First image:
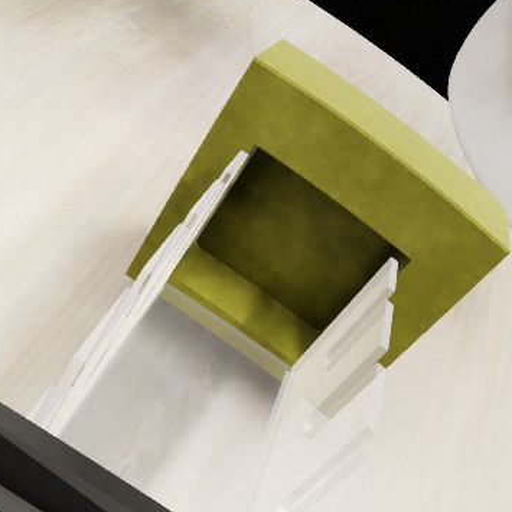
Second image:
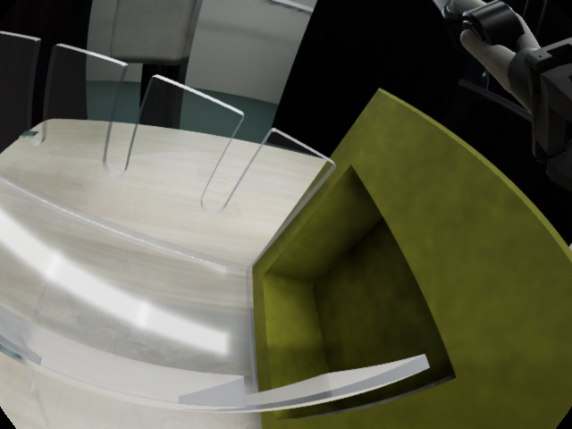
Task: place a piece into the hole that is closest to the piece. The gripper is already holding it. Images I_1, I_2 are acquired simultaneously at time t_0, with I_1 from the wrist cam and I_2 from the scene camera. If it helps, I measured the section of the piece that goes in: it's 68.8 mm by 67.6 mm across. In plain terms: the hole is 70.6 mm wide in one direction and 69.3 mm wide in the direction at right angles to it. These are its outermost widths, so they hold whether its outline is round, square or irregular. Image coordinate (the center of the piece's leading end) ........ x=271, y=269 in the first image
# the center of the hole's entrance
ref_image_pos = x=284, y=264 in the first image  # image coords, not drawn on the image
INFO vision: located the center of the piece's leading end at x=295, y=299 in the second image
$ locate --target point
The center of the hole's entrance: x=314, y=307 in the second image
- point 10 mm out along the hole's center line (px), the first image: x=277, y=276
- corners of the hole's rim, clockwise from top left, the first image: x=254, y=143, x=411, y=260, x=305, y=370, x=169, y=274
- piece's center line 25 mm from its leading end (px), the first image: x=257, y=298
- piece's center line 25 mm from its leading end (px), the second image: x=221, y=284
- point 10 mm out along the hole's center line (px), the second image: x=287, y=304
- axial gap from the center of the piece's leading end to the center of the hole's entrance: 5.7 mm
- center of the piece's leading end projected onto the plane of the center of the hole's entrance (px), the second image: x=309, y=301
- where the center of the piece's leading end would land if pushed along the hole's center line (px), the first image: x=275, y=263
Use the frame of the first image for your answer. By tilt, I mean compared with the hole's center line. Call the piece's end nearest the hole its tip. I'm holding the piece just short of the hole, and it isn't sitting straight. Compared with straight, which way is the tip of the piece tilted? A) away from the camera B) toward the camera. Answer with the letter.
A
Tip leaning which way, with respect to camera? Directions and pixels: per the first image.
Away from the camera.
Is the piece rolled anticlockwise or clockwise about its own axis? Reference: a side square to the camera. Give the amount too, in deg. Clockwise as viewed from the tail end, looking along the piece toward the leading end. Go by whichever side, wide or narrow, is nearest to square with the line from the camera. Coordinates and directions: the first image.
11 degrees clockwise
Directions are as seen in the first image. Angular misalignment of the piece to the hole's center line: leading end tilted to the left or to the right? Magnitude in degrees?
2 degrees left
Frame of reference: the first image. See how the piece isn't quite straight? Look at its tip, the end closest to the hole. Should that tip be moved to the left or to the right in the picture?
Right
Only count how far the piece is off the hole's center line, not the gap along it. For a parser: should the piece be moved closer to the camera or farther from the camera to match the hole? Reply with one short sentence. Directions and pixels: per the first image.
It should be moved closer to the camera.
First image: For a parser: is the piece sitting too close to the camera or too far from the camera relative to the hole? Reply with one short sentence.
It is too far from the camera.
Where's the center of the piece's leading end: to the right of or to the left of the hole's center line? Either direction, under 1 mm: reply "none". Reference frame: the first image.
left
